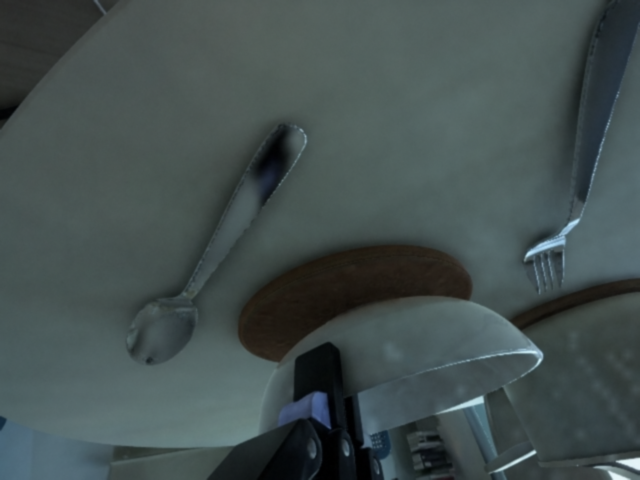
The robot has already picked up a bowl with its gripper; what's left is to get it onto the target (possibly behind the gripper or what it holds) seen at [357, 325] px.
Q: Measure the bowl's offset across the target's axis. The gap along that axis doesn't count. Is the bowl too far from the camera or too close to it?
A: Too close to the camera, by 9.7 mm.
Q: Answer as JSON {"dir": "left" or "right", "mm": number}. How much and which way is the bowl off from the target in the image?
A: {"dir": "right", "mm": 9.1}
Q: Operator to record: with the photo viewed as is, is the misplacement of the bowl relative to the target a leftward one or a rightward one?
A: Rightward
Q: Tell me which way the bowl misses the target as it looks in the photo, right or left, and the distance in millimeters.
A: Right, 9.1 millimeters
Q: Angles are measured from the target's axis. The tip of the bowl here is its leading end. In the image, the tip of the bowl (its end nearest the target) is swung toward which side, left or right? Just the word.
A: left
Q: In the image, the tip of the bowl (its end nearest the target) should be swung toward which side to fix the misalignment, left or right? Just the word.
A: right
